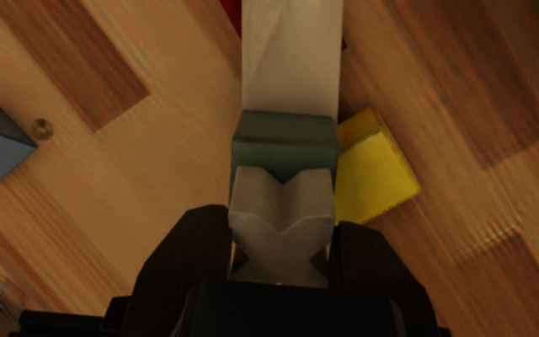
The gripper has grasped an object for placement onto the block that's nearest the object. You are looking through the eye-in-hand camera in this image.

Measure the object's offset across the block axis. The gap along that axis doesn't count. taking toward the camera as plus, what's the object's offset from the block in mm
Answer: -3.5 mm
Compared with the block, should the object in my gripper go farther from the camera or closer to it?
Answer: It should go closer to the camera.
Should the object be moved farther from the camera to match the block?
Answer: No
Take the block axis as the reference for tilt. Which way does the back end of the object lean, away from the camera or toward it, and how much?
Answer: Away from the camera, 6 degrees.
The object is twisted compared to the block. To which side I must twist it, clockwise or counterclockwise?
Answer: Clockwise
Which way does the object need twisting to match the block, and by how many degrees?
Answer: Clockwise, 3°
